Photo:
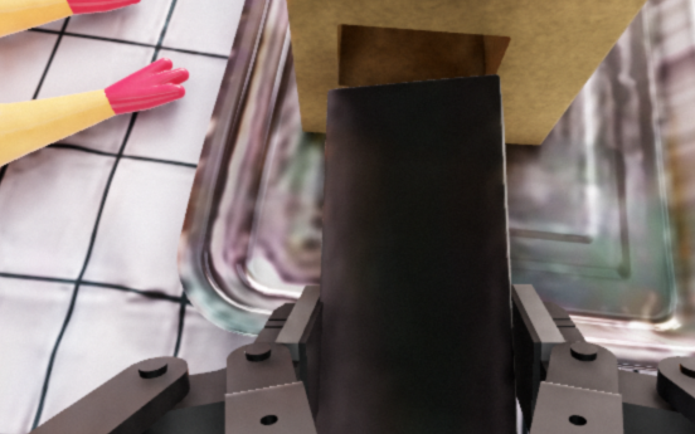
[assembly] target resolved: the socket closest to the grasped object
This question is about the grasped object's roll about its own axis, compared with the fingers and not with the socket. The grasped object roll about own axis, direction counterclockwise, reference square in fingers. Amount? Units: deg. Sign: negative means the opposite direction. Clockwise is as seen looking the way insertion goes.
9.8
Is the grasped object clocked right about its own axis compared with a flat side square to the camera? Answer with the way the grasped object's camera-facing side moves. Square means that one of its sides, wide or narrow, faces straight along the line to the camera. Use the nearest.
No
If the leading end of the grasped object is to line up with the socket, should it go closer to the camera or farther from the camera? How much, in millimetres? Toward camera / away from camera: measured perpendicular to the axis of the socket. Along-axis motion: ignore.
1.8 mm closer
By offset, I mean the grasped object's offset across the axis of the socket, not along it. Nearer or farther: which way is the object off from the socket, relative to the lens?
Farther
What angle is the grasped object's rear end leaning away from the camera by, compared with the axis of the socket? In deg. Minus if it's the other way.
4.3
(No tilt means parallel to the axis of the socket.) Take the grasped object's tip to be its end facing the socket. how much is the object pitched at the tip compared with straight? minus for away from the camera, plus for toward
+4.3°
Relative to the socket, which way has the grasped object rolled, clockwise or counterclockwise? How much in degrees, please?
17.2° counterclockwise
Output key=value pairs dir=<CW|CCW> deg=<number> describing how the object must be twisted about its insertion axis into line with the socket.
dir=CW deg=17.2
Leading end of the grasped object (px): (420, 103)
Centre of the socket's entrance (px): (419, 63)
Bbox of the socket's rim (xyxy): [337, 23, 513, 95]
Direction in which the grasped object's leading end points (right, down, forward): [0.00, -0.95, 0.32]
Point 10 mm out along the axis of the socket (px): (419, 91)
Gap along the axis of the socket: 13.3 mm
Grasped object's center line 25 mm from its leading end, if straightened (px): (420, 180)
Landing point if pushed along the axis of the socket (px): (420, 66)
